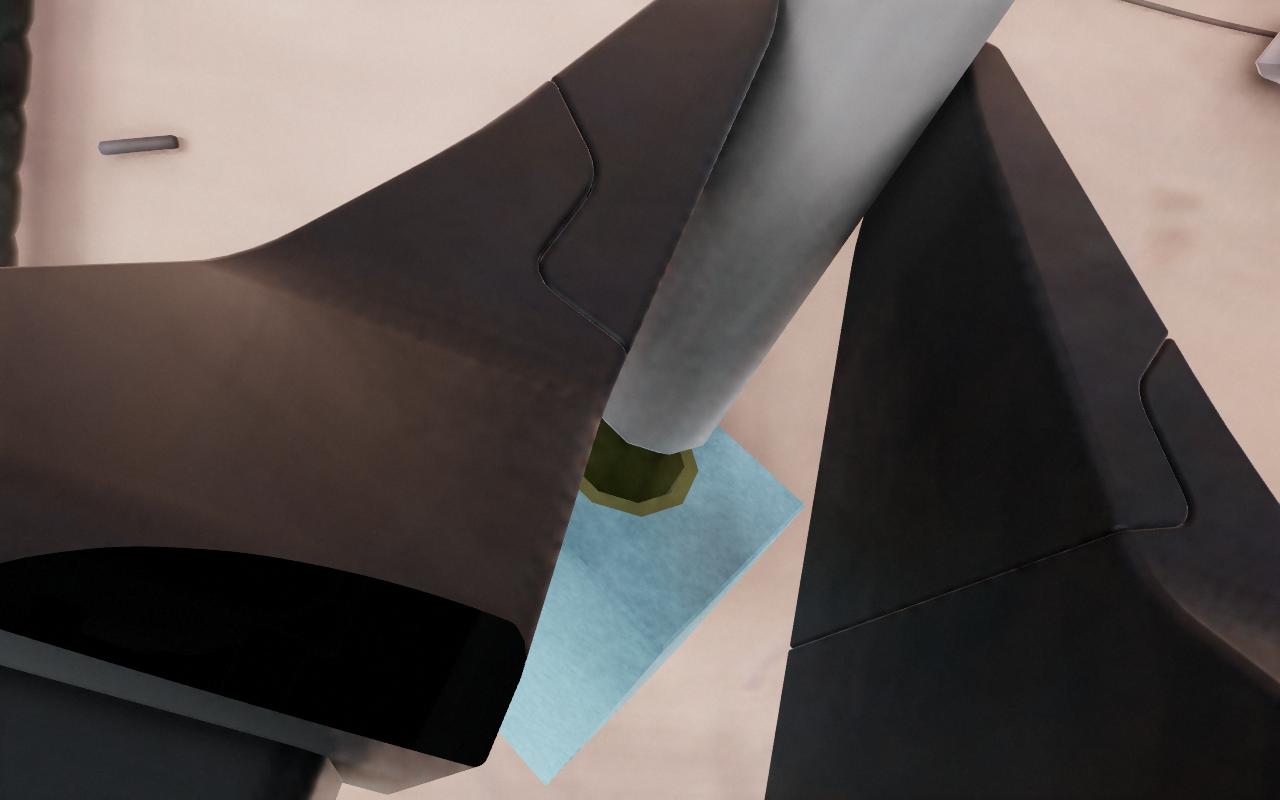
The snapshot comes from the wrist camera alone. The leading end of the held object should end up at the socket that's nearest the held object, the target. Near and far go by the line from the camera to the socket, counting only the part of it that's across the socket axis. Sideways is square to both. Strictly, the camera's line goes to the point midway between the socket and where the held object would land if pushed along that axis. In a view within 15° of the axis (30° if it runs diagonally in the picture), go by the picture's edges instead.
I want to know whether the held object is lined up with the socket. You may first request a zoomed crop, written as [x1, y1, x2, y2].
[220, 0, 1000, 780]
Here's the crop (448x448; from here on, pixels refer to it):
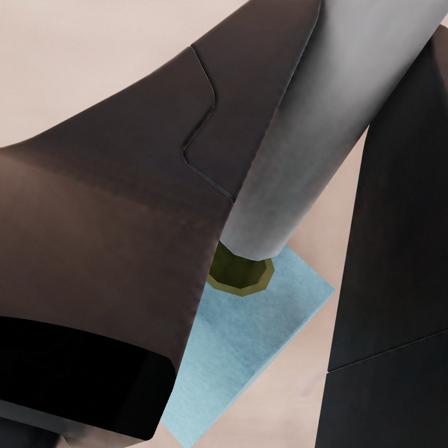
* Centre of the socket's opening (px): (232, 257)
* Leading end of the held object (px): (244, 236)
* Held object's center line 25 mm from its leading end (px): (294, 152)
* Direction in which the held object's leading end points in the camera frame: [-0.36, 0.62, 0.70]
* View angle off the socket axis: 43.2 degrees
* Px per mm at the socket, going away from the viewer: 3.0
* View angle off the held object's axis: 45.3 degrees
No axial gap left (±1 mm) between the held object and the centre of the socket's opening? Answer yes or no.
No
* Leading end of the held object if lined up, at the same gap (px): (248, 228)
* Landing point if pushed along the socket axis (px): (228, 265)
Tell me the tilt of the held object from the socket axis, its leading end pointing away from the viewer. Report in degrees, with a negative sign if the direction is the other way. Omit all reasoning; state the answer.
0.9
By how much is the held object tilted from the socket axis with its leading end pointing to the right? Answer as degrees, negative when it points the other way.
-0.5
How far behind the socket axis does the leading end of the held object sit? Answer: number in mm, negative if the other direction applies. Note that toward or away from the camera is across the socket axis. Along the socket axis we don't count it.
-2.8
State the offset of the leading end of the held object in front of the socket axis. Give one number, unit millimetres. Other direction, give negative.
2.8
